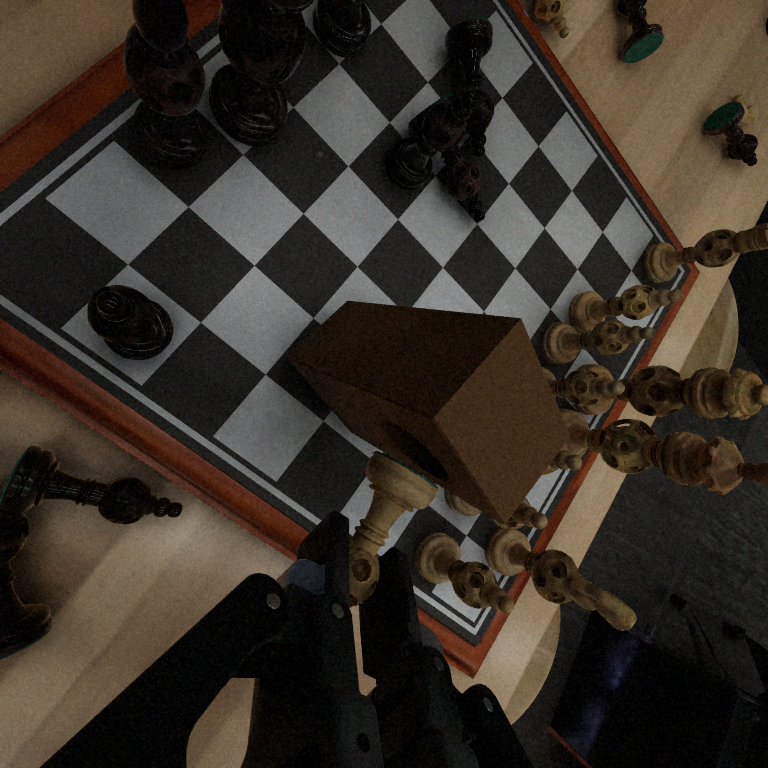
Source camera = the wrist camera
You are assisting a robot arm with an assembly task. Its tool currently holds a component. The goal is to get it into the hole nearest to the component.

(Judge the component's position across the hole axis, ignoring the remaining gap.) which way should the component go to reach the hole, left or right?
left
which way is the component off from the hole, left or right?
right
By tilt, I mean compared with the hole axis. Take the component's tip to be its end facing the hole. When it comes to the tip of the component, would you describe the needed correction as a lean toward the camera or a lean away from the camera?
Away
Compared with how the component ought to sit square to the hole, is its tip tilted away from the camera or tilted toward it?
Toward it
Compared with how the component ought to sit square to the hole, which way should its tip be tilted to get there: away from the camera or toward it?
Away from the camera
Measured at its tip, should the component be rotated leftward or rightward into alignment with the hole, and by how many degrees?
Rightward, 12°
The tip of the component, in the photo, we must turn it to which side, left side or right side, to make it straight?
right
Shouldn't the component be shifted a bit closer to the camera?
Yes
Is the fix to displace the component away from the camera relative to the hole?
No
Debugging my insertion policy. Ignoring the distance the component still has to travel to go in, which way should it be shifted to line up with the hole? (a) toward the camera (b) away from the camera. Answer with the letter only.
a
